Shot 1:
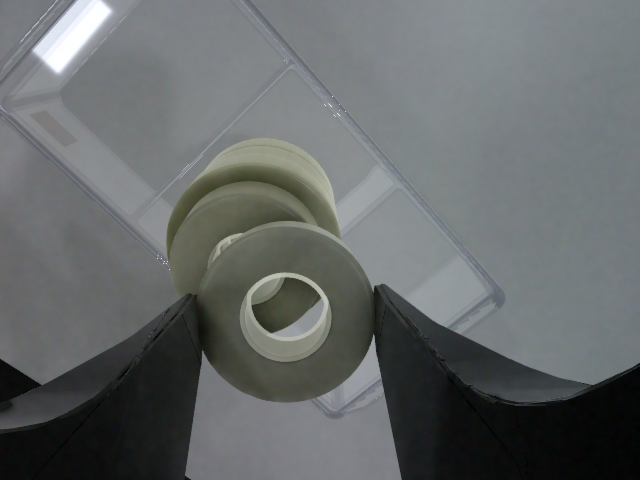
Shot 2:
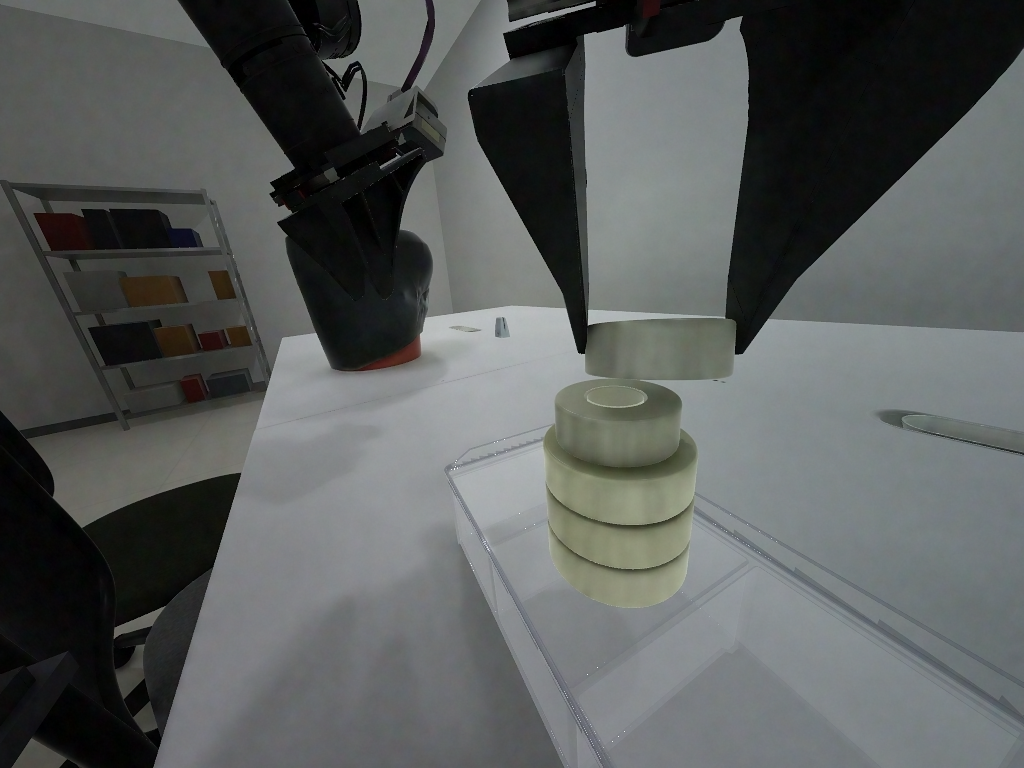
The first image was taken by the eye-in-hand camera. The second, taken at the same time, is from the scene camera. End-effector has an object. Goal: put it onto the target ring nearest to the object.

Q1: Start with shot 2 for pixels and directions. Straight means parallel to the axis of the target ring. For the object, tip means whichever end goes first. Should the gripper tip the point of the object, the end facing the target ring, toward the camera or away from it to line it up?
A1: Away from it
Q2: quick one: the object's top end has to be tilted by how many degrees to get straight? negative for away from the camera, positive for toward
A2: +12.5°
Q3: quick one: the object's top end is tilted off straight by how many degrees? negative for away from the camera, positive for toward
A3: -12.5°
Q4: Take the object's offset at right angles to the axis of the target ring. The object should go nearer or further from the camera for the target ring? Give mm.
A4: Further, 5 mm.
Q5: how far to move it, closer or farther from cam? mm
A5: farther, 5 mm
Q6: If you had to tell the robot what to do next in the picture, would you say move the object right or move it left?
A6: I'd say move it left.
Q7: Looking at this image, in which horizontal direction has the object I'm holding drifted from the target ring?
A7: To the right.
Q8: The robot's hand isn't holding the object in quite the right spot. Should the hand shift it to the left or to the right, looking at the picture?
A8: It should shift it to the left.
